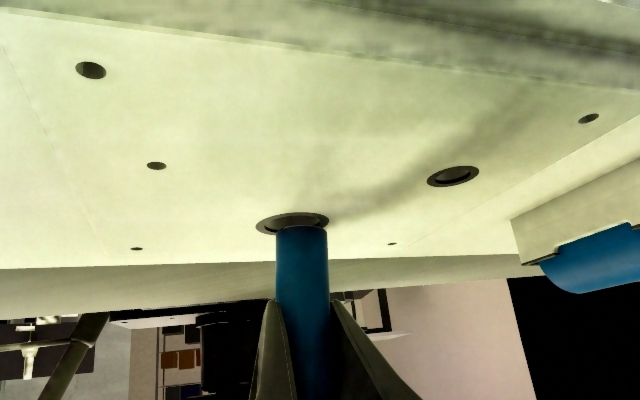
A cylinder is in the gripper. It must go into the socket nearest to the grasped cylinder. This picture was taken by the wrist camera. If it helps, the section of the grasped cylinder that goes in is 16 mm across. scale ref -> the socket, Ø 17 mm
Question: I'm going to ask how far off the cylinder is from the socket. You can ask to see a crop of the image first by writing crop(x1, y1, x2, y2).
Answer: crop(200, 150, 450, 400)
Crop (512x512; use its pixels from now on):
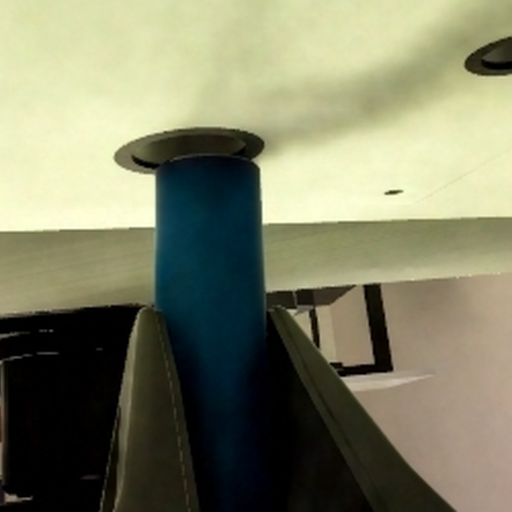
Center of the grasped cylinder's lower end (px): (207, 169)
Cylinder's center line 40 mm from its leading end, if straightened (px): (233, 450)
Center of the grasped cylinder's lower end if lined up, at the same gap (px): (190, 162)
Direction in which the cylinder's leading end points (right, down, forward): [-0.03, -0.93, 0.37]

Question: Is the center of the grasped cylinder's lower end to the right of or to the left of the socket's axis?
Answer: Right

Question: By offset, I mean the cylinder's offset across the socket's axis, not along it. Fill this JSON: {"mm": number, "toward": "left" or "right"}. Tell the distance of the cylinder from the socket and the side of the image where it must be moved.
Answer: {"mm": 2, "toward": "left"}

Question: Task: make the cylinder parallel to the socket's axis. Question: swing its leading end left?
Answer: Yes

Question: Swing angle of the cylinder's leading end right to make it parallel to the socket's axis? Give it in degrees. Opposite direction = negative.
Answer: -4
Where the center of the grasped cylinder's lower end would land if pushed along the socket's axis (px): (207, 160)
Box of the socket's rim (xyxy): [131, 134, 246, 170]

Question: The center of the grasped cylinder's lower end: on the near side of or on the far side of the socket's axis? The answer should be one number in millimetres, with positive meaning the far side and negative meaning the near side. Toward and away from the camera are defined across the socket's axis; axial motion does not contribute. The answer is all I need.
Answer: +4

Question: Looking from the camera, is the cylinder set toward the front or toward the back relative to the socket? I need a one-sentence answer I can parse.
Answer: It is set toward the back.
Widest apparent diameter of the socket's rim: 116 px
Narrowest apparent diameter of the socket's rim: 36 px
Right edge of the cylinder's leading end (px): (260, 167)
